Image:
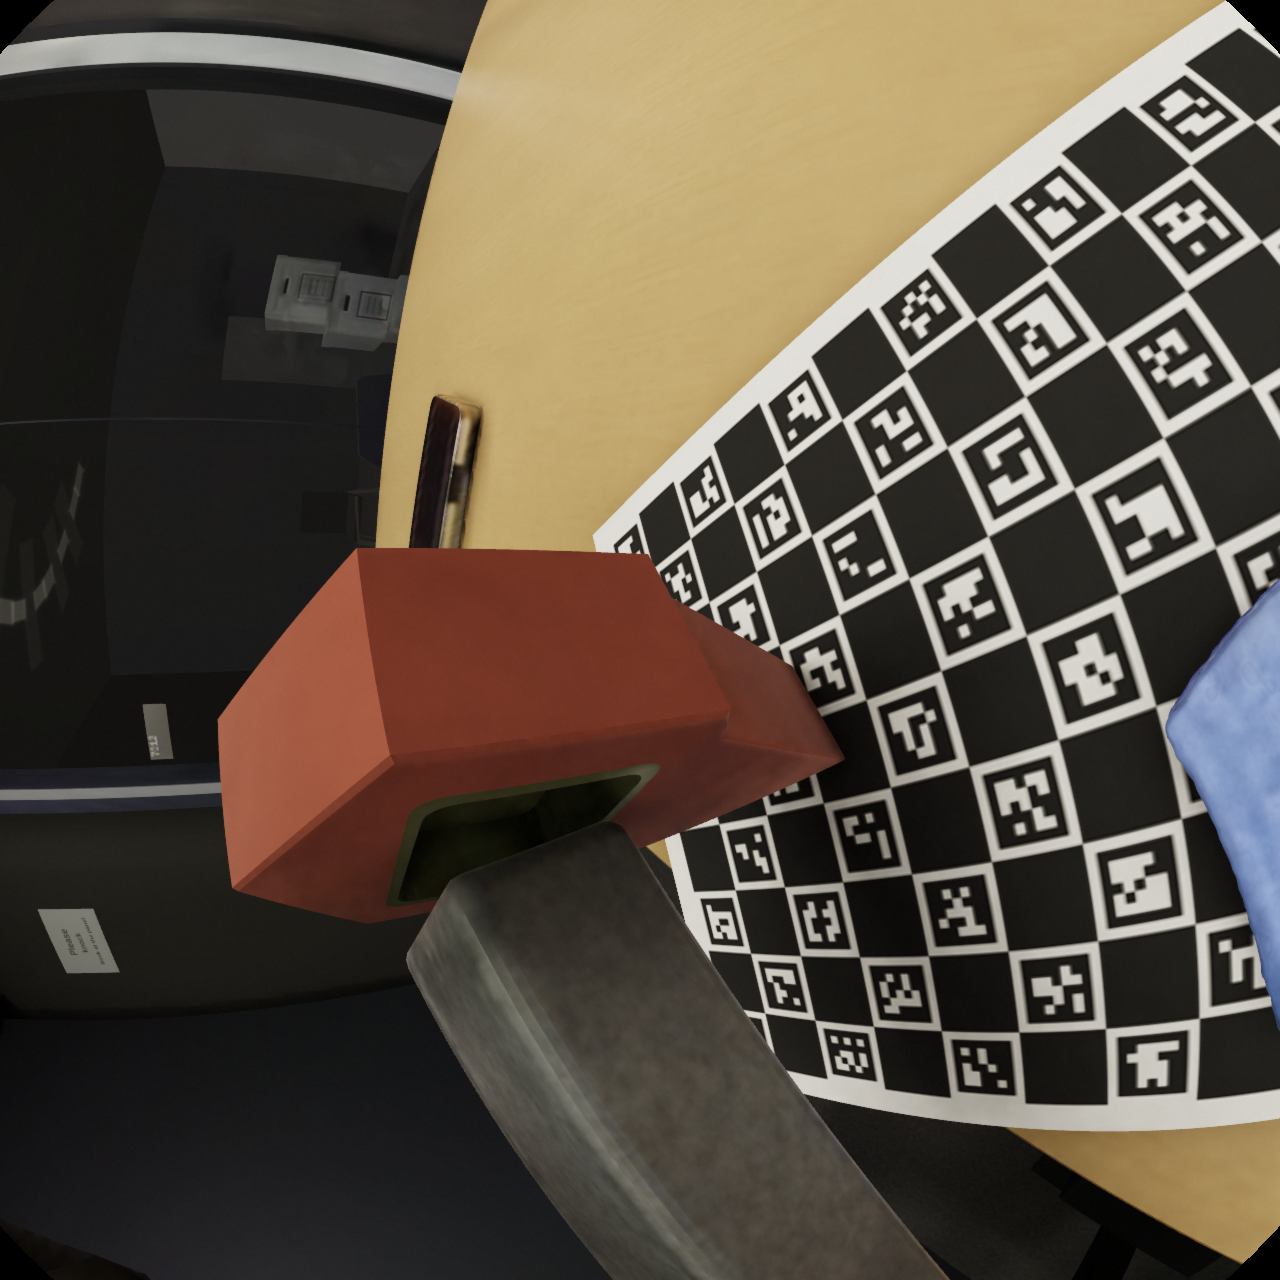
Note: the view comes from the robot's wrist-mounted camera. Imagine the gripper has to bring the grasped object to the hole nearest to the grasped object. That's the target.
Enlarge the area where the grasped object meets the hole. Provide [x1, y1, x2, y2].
[140, 560, 860, 1280]
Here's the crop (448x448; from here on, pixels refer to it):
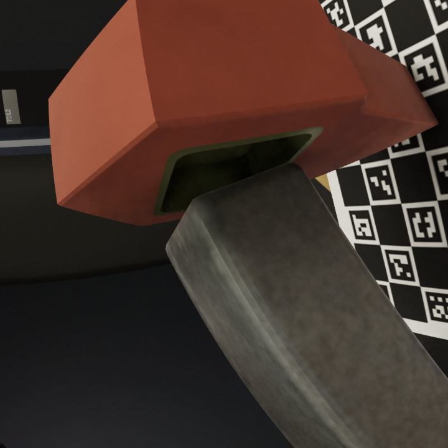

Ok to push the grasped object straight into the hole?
Not yet. Tilt the grasped object's tail end 9° left, pivoting on its leading end. Roll it 3° counterclockwise, as seen from its tail end. Shift the grasped object 3.3 mm right and 3.0 mm towards the camera. Then slide it straight in.

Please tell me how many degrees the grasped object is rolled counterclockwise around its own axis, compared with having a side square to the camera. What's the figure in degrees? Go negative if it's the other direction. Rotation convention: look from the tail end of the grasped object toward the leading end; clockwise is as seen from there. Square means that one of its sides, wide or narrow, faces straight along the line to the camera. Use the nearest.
-23

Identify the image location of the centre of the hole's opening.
[226, 180]

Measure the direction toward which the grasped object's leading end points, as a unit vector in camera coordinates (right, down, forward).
[-0.52, -0.75, 0.41]

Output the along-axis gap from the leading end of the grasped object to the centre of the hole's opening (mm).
5.3 mm

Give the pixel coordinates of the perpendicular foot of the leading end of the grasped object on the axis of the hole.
[233, 200]

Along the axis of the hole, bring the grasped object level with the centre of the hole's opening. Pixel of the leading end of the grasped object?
[215, 186]
